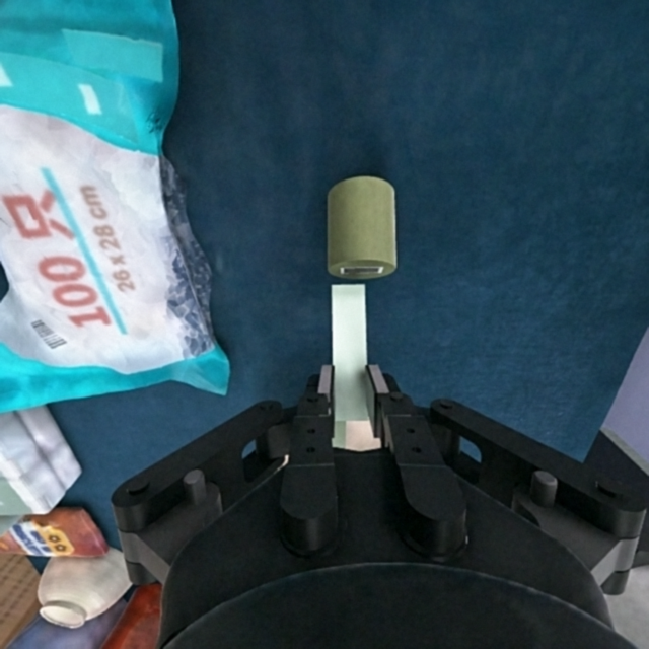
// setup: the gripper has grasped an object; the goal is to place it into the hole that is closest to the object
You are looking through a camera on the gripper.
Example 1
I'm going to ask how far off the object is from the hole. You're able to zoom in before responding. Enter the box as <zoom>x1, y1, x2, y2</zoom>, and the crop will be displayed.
<zoom>260, 220, 460, 420</zoom>
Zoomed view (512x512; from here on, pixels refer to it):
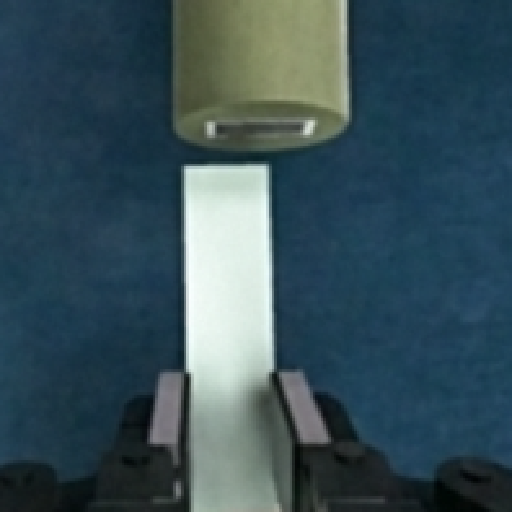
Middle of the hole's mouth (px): [259, 128]
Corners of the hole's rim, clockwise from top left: [214, 123], [307, 121], [302, 133], [215, 135]
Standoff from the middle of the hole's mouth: 8.9 mm
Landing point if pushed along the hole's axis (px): [224, 132]
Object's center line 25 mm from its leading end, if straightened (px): [225, 278]

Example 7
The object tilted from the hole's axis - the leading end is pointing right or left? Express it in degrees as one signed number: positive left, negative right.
1

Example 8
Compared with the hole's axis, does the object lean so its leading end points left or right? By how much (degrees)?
1° left

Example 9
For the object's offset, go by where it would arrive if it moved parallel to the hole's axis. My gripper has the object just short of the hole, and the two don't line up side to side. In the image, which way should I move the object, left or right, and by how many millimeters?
Right, 8.0 mm

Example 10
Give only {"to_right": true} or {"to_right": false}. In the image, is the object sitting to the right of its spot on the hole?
{"to_right": false}

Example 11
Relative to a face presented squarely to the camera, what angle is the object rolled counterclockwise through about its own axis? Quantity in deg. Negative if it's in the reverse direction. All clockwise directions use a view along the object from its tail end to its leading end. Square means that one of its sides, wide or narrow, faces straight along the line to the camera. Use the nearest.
-4
